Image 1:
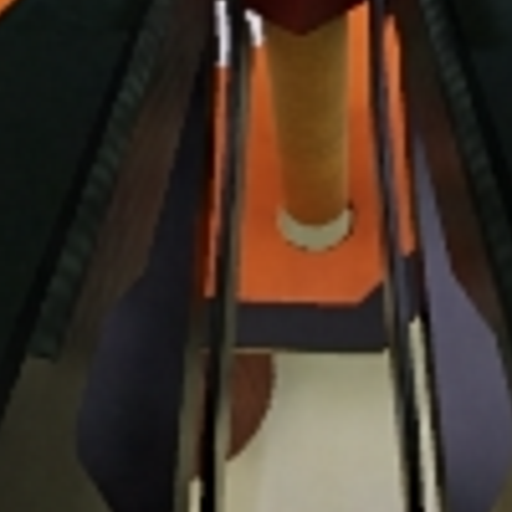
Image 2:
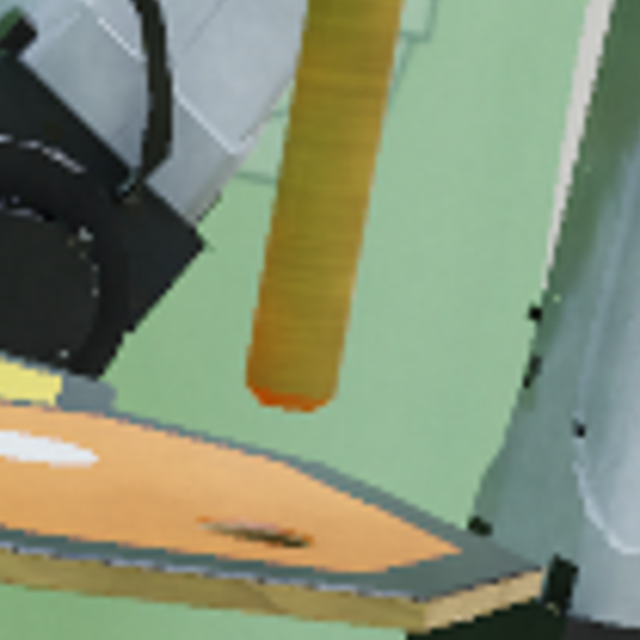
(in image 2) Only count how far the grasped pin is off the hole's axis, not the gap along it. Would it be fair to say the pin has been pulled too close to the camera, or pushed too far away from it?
pulled

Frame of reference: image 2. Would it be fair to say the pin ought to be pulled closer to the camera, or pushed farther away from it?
pushed
